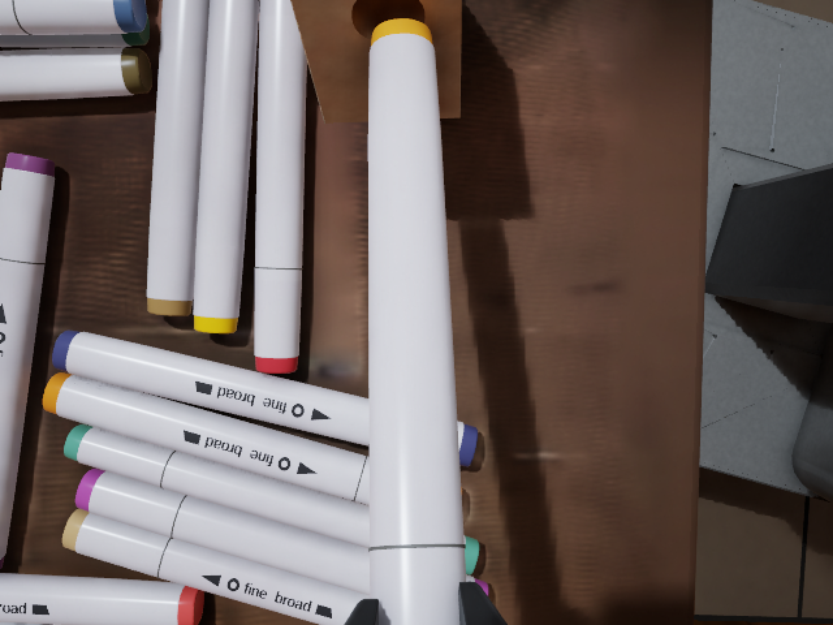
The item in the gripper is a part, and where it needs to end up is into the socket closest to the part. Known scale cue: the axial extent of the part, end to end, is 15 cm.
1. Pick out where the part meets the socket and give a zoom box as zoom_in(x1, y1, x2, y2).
zoom_in(230, 0, 570, 340)
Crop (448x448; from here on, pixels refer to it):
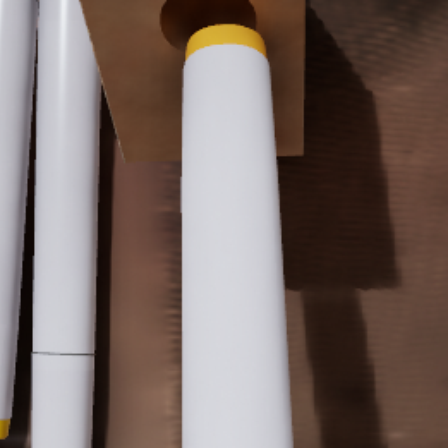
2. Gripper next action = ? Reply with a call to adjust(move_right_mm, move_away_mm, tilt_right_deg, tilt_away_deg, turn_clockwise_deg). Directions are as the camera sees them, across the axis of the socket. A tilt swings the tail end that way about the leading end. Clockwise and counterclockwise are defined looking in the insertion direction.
adjust(-3.1, -5.2, -1, 0, 0)
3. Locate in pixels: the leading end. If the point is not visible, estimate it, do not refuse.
(225,49)
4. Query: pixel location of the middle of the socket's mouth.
(208,23)
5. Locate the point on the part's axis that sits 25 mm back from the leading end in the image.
(229,161)
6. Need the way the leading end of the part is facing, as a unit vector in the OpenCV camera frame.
[-0.03, -0.92, 0.39]
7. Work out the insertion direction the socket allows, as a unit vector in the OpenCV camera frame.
[-0.01, -0.92, 0.39]
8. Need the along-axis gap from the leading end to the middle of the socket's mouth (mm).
0.7
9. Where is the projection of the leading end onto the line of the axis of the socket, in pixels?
(208,26)
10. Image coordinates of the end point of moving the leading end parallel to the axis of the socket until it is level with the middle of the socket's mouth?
(225,46)
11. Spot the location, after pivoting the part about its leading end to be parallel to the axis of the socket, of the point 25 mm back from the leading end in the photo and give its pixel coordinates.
(225,161)
